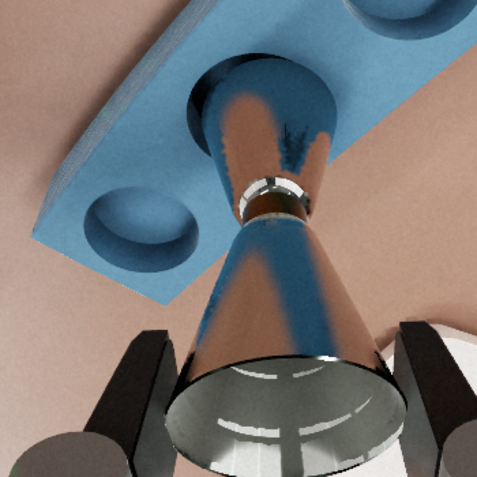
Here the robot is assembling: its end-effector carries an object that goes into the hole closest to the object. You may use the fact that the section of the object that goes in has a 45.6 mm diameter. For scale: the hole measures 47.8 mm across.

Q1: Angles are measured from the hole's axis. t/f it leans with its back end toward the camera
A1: true
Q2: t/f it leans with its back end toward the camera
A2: true
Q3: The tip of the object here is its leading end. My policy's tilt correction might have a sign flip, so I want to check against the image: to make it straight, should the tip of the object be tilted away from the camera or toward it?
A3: The tip should be tilted toward the camera.
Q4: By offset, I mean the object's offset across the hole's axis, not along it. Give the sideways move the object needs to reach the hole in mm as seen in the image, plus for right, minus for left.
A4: -5 mm
